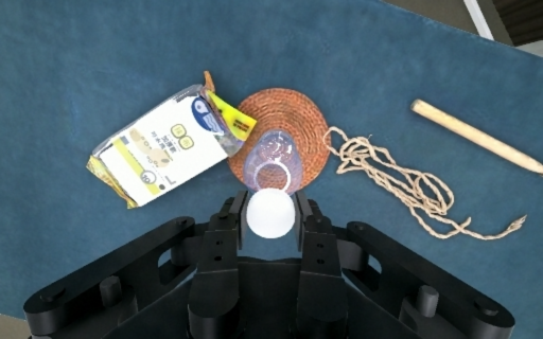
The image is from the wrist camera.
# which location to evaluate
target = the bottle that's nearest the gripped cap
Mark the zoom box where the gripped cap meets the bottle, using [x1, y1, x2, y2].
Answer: [220, 140, 340, 260]
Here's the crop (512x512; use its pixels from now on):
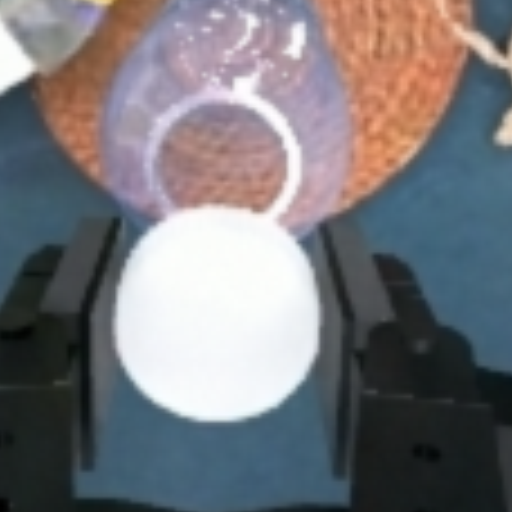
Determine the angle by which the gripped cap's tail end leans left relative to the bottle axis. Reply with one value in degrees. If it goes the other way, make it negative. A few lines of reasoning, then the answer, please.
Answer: Leading end at (218, 299)
10 mm back along its center line: (217, 328)
If it were straight, that would be at (215, 328)
The difference has a component of 1.9 px right
At about 6.73 px/mm, that's 1.9 / 6.73 = 0.3 mm
Its tail end leans asin(0.3 / 10) = 2° that way, so its leading end points left
Answer: -2
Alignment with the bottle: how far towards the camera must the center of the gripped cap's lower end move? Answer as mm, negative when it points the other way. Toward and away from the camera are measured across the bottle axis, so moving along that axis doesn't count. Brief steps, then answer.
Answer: Leading end at (218, 299), bottle at (222, 166)
Gap along the axis ≈ 38.3 mm
Pushed straight on, it lands at (226, 214)
Its miss has a component of 48.1 px away from the camera
Scale that way ≈ 4.91 px/mm
Offset = 48.1 / 4.91 = 9.8 mm
Answer: 9.8
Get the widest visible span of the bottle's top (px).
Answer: 160
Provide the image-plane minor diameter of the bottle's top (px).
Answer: 152
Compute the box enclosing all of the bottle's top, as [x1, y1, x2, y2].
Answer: [143, 87, 302, 241]
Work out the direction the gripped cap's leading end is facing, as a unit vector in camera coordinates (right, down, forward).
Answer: [0.01, -0.26, 0.97]
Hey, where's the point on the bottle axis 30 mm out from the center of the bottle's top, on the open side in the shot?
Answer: (215, 221)
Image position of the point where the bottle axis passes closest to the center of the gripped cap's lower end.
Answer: (213, 240)
